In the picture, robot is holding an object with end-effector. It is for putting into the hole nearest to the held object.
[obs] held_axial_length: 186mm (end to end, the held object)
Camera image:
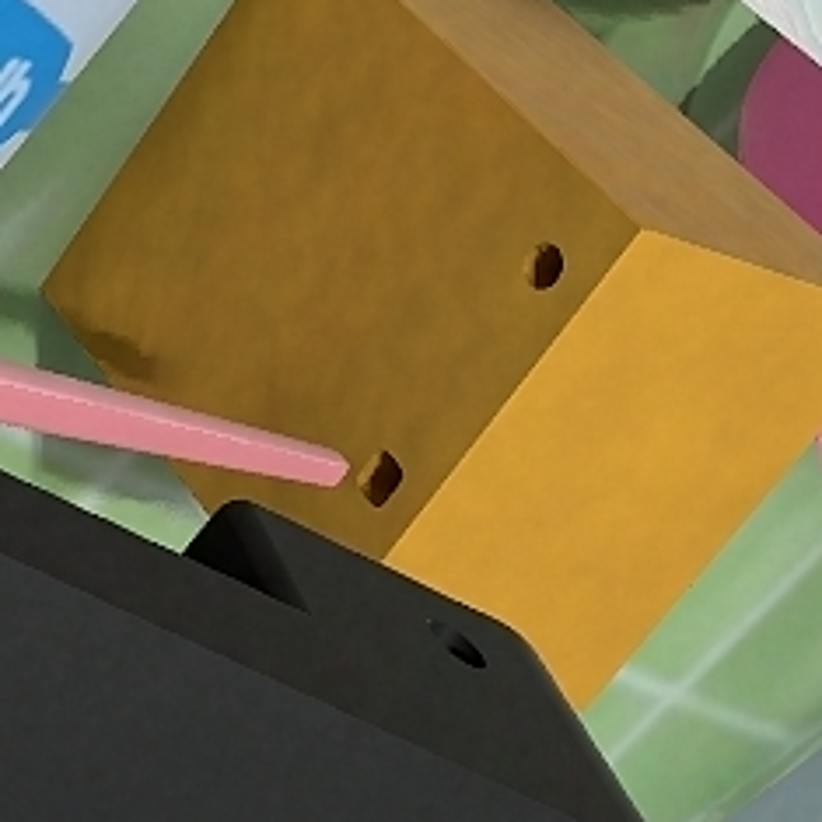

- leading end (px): [332, 468]
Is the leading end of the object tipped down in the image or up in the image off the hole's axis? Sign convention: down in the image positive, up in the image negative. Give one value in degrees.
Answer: -0.4
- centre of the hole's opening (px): [379, 478]
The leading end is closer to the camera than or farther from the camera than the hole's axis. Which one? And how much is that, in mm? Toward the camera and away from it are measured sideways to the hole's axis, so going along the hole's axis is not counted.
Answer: closer, 3.5 mm
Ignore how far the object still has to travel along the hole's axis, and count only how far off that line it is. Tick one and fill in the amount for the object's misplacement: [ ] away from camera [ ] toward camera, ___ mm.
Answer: Toward camera, 3.5 mm
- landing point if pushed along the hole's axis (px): [405, 486]
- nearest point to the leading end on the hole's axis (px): [306, 460]
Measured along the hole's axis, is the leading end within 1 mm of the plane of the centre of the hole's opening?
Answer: no
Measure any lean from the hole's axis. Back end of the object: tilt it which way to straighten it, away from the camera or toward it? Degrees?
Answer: Away from the camera, 7.6°
